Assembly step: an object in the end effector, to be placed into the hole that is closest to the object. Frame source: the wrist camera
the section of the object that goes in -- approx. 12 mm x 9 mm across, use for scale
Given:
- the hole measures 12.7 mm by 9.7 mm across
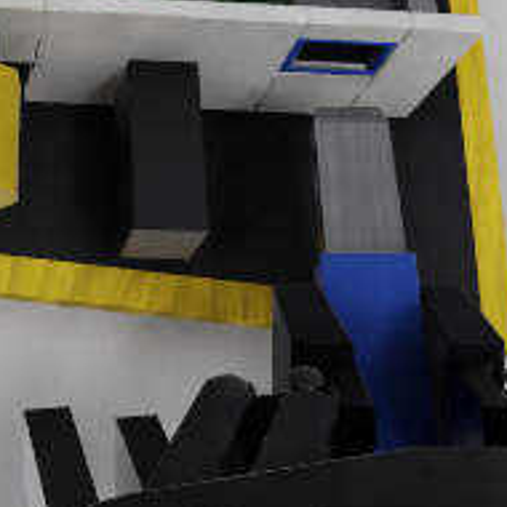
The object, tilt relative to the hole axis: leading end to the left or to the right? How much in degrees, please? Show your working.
Leading end at [346, 113]
30 mm back along its center line: [368, 310]
If it were straight, that would be at [373, 307]
The difference has a component of 5.0 px to the left
At about 6.82 px/mm, that's 5.0 / 6.82 = 0.7 mm
Its rear end leans asin(0.7 / 30) = 1° that way, so its leading end points to the right
So: 1 deg right
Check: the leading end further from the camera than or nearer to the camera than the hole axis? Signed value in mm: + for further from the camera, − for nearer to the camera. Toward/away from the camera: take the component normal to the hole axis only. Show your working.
Leading end at [346, 113], hole at [337, 58]
Gap along the axis ≈ 9.4 mm
Pushed straight in, it lands at [338, 59]
Its miss has a component of 1.0 px further from the camera
Scale that way ≈ 2.4 px/mm
Offset = 1.0 / 2.4 = 0.4 mm
So: +0.4
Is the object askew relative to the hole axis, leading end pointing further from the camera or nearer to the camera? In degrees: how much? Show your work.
Leading end at [346, 113]
30 mm back along its center line: [368, 310]
If it were straight, that would be at [373, 307]
The difference has a component of 2.4 px further from the camera
At about 1.6 px/mm, that's 2.4 / 1.6 = 1.5 mm
Its rear end leans asin(1.5 / 30) = 3° that way, so its leading end points nearer to the camera
So: 3 deg nearer
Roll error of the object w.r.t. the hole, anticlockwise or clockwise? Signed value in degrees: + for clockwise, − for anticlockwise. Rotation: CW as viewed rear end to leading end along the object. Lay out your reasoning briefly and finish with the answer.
Across its leading end, its midline runs from [312, 114] to [380, 112]
Matched to the hole, that would run from [313, 111] to [378, 114]
So it's rolled about 13° anticlockwise
So: -13
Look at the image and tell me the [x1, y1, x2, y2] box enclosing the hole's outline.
[290, 43, 386, 72]
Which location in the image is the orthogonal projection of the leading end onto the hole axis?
[345, 112]
